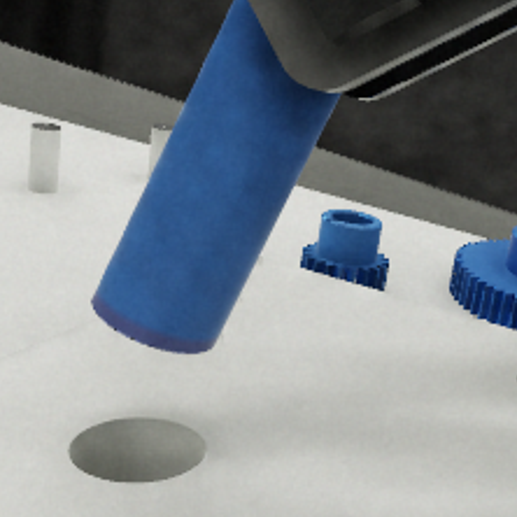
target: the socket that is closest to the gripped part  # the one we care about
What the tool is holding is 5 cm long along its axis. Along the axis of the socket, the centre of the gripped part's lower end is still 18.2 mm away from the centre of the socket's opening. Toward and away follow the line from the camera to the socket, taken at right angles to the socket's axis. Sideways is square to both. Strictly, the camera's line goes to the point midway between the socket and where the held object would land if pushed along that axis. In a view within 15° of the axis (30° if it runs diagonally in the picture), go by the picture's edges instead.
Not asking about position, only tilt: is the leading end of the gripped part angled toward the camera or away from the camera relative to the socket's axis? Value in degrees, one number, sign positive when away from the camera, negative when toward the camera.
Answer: -1

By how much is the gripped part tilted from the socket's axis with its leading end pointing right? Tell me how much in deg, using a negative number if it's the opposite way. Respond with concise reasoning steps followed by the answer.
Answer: Leading end at (153, 324)
30 mm back along its center line: (254, 120)
If it were straight, that would be at (175, 98)
The difference has a component of 80.7 px right
At about 8.69 px/mm, that's 80.7 / 8.69 = 9.3 mm
Its back end leans asin(9.3 / 30) = 18° that way, so its leading end points left
Final answer: -18

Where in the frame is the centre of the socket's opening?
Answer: (139, 447)

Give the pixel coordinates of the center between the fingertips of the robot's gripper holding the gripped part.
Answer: (345, 1)

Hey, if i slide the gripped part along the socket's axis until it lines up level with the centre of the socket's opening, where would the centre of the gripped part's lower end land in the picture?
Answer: (141, 446)
